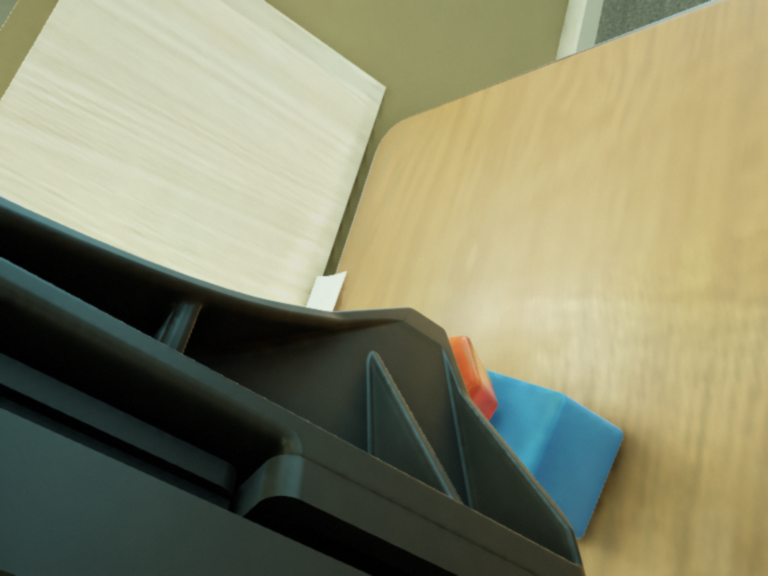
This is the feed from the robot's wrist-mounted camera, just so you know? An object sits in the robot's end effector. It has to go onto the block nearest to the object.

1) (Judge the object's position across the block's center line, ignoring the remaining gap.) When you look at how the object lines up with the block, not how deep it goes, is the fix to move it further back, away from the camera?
No
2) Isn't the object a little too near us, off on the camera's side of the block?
No
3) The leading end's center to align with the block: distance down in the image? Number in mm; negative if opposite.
4
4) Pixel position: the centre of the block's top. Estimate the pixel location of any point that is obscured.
[495, 434]
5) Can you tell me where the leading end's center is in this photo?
[476, 407]
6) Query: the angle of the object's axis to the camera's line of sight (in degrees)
48°
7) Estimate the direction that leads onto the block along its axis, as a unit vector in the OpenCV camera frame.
[0.70, 0.43, 0.58]
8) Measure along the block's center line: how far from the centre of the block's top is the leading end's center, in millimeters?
2 mm
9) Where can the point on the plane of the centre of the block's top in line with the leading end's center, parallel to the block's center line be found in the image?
[480, 409]
